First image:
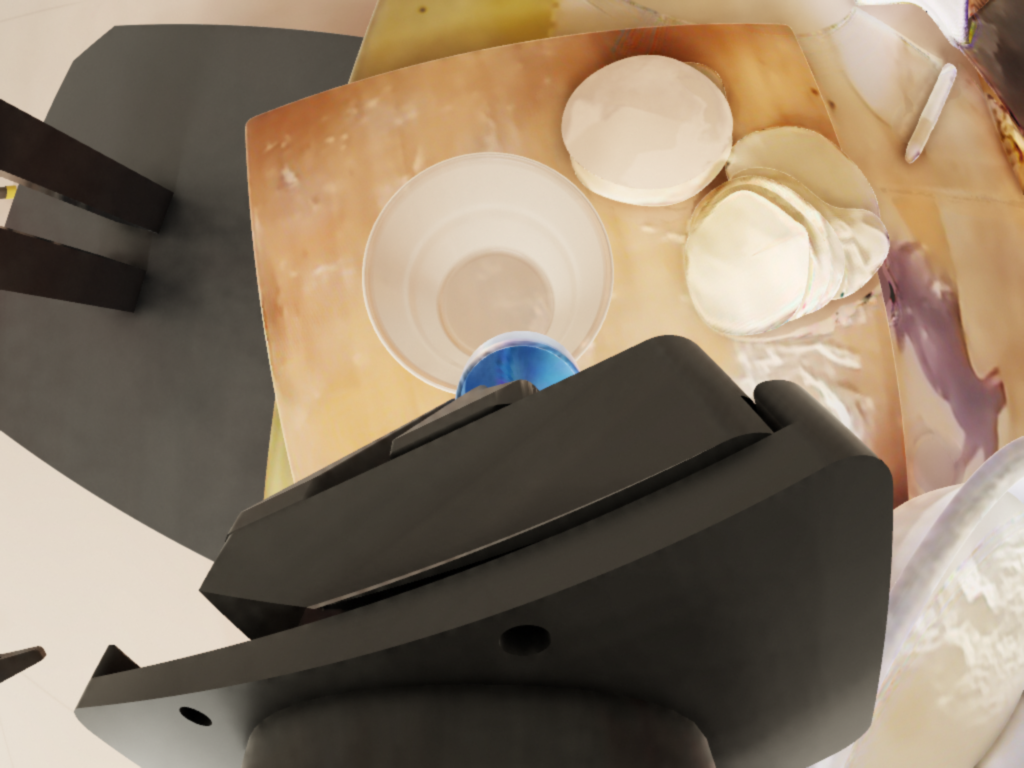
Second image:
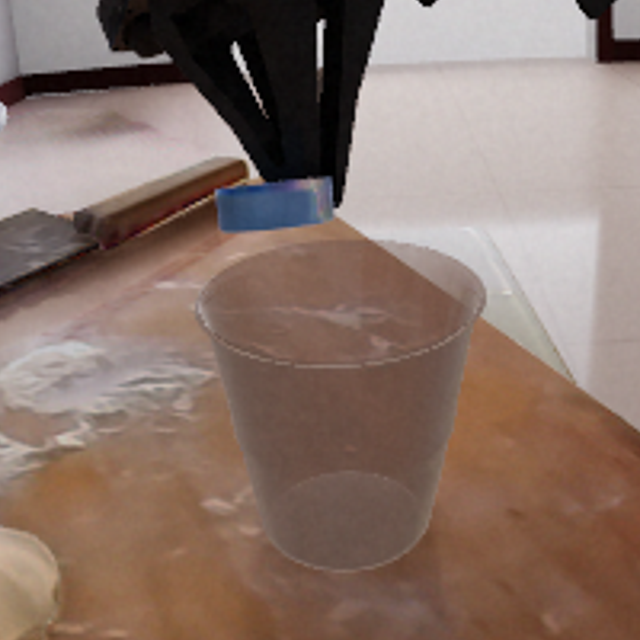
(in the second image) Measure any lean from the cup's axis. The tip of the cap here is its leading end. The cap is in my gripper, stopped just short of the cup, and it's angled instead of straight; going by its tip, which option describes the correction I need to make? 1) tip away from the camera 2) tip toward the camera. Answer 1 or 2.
1
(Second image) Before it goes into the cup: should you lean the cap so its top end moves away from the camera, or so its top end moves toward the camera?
toward
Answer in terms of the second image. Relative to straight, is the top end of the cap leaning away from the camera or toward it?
It leans 17 degrees away from the camera.
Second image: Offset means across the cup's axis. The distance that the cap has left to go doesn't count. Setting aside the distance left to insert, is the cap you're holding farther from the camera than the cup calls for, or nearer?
Farther
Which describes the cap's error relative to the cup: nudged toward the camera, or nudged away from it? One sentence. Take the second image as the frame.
It's nudged away from the camera.
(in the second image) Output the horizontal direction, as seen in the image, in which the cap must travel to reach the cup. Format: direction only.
right
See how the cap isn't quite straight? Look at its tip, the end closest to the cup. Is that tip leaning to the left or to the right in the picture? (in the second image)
Right
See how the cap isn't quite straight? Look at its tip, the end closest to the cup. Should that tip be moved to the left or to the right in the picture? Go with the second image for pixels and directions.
Left
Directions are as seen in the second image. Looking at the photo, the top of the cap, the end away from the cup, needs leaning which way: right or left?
right
